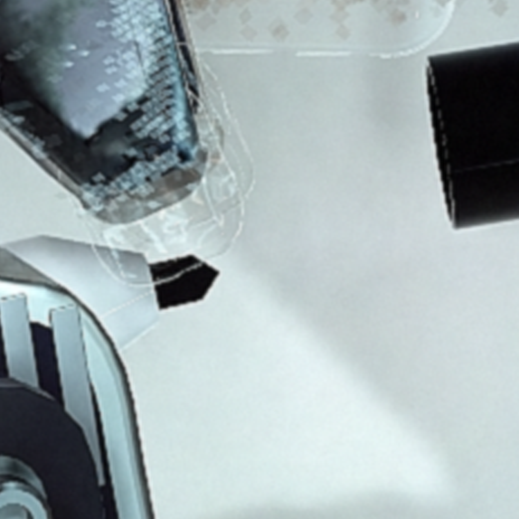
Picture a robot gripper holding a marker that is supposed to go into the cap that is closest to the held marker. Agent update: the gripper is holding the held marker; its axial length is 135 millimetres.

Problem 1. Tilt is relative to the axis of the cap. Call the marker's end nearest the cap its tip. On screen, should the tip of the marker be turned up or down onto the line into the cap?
down

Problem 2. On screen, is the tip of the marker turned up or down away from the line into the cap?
up
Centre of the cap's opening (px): (439, 143)
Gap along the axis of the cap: 20.0 mm
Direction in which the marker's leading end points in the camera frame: [0.97, -0.23, 0.13]

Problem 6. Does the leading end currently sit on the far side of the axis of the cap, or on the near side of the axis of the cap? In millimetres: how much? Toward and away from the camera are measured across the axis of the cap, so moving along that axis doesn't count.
Unclear from this view: probably between 1.0 mm to the near side and 13.0 mm to the far side. I'd look again from closer, or from another side.

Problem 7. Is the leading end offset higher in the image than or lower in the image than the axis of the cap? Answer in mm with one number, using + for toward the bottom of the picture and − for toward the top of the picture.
7.8
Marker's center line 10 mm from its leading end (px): (105, 298)
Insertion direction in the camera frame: [0.99, -0.16, 0.06]
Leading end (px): (219, 271)

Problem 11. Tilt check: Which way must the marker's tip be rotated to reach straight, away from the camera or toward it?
The tip must be rotated 4.3° toward the camera.

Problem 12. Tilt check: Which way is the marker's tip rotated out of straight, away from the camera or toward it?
The tip is rotated 4.3° away from the camera.
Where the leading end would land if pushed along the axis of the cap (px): (452, 234)
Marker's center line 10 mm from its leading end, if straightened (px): (103, 290)
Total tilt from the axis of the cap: 5.9 degrees
